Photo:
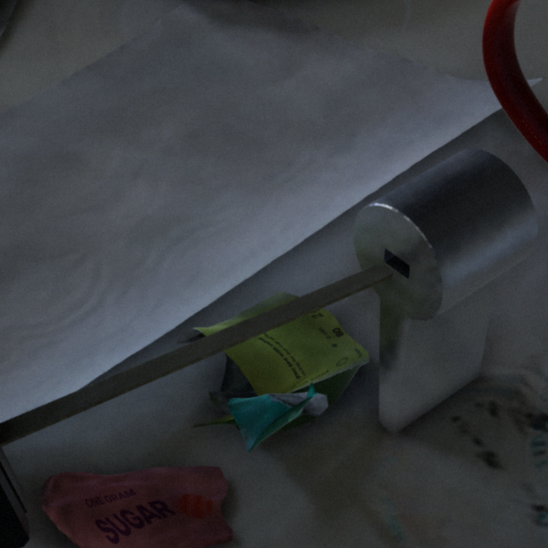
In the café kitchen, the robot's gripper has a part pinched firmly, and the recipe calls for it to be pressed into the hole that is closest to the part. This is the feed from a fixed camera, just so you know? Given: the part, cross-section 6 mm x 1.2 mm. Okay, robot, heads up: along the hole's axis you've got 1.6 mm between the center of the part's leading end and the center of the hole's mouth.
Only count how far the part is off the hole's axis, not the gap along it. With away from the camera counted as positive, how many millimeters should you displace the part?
-3.0 mm

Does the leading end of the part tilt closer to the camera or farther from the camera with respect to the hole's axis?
Farther

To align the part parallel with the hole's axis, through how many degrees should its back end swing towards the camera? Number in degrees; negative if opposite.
-10

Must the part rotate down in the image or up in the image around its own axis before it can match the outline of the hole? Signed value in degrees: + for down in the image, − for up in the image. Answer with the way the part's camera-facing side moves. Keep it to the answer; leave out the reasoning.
-1

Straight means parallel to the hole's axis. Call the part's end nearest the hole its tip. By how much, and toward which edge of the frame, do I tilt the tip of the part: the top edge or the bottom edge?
6° toward the top edge

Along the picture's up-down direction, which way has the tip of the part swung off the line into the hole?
Downward
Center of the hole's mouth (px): (396, 263)
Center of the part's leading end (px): (388, 269)
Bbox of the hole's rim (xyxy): [384, 247, 409, 279]
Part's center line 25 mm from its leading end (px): (325, 296)
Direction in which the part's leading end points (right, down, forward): [0.72, -0.30, 0.62]
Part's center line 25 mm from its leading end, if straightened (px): (322, 309)
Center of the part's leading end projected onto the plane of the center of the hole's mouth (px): (392, 267)
